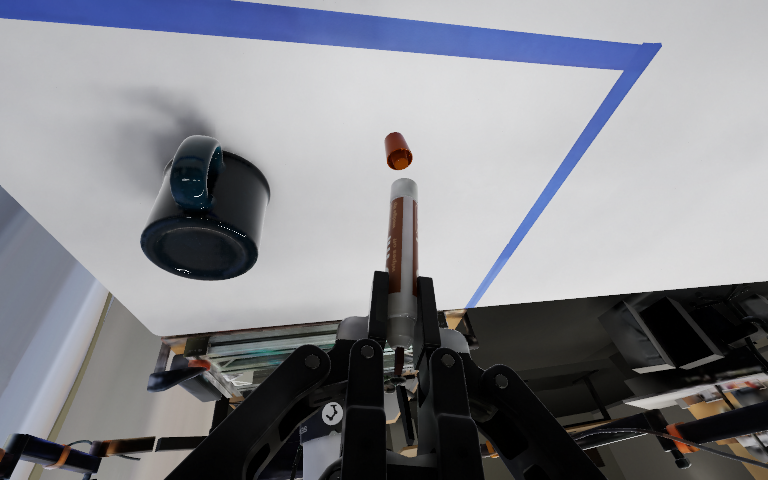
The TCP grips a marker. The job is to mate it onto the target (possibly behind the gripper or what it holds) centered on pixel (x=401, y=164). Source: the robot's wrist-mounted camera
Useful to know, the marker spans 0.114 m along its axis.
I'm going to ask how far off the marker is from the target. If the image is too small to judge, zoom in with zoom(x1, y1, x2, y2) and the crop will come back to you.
zoom(360, 130, 470, 240)
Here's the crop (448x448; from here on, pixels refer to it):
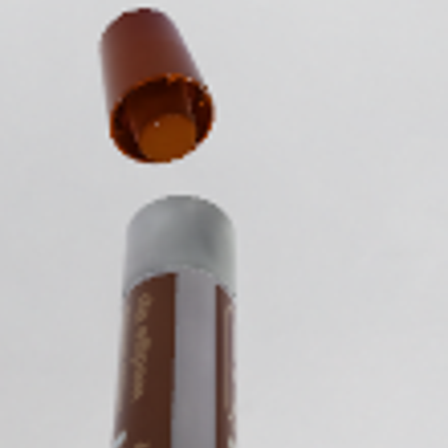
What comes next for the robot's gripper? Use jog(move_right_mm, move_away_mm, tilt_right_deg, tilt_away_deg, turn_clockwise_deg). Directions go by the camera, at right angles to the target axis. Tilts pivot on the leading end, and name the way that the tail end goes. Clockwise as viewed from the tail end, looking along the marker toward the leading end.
jog(2.8, -3.0, 12, 4, 0)
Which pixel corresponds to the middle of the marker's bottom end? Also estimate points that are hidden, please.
(180, 238)
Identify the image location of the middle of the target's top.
(168, 140)
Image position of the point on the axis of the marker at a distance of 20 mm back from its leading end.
(178, 327)
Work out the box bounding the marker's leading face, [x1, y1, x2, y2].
[125, 193, 236, 279]
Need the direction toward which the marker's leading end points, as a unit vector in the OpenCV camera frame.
[0.06, -0.77, 0.64]
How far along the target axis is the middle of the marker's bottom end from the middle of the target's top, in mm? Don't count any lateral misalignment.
20 mm
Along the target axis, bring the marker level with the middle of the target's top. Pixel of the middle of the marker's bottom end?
(156, 159)
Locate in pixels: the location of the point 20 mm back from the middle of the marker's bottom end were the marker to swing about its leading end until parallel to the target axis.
(207, 326)
